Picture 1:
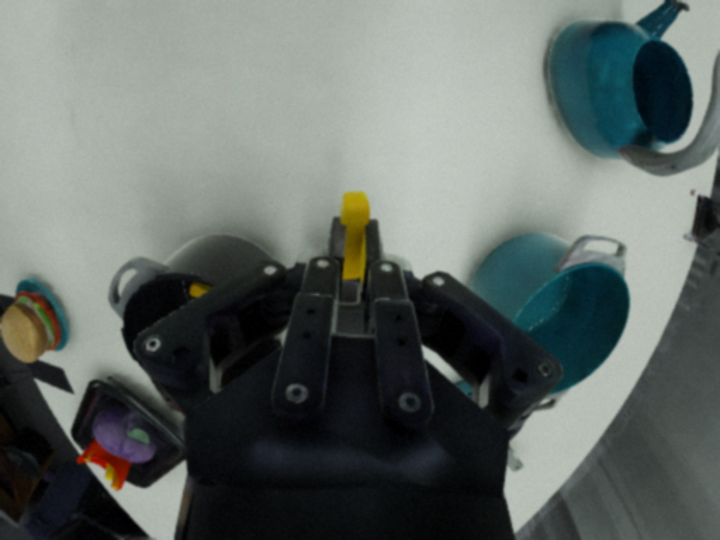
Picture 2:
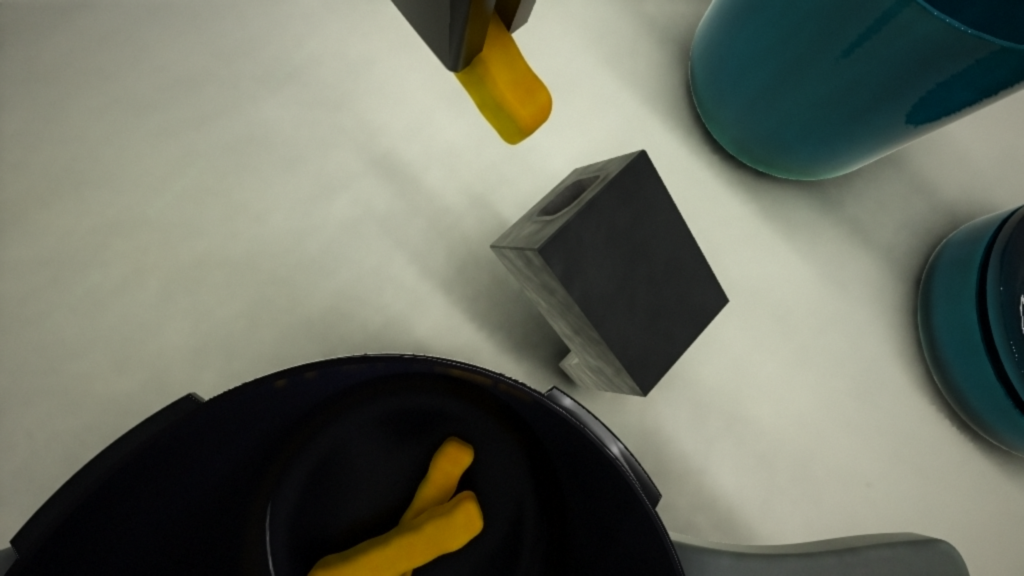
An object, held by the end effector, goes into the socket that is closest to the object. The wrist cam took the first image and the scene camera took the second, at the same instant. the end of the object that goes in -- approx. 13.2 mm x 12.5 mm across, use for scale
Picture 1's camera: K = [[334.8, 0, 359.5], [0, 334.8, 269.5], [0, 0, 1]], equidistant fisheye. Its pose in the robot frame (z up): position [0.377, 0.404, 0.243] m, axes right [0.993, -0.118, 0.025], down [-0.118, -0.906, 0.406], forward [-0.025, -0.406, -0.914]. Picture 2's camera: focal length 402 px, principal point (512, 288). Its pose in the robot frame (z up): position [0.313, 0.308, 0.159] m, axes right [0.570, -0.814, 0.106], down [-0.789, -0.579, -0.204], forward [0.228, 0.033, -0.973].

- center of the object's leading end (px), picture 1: (348, 273)
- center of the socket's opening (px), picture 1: (344, 292)
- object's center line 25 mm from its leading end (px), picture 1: (351, 242)
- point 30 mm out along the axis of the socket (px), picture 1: (346, 257)
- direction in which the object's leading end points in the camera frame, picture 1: [-0.08, 0.62, 0.78]
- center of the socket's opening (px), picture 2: (566, 196)
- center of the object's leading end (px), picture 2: (532, 134)
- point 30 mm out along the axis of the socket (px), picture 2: (494, 87)
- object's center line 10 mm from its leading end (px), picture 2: (509, 95)
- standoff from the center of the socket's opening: 17 mm
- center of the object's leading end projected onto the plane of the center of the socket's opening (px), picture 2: (571, 192)
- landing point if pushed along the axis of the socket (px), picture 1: (347, 292)
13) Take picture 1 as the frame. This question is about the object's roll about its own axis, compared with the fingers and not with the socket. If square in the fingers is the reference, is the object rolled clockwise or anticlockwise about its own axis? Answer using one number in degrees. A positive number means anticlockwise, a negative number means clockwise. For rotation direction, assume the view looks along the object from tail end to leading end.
+8
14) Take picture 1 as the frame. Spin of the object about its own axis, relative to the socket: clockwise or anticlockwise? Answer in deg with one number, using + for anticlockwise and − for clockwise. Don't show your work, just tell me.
+8
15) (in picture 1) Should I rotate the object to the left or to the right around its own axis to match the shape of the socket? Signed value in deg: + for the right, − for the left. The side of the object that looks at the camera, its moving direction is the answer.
-8
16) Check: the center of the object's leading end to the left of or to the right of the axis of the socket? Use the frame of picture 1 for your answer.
right
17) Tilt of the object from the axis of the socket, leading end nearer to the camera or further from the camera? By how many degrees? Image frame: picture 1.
2° further
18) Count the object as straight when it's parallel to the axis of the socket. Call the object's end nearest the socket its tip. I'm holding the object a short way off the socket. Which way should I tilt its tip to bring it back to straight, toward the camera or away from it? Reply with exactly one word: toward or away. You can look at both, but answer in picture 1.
toward
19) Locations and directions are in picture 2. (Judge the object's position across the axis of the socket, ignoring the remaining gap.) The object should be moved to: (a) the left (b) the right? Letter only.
a
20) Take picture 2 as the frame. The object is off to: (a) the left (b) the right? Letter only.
b
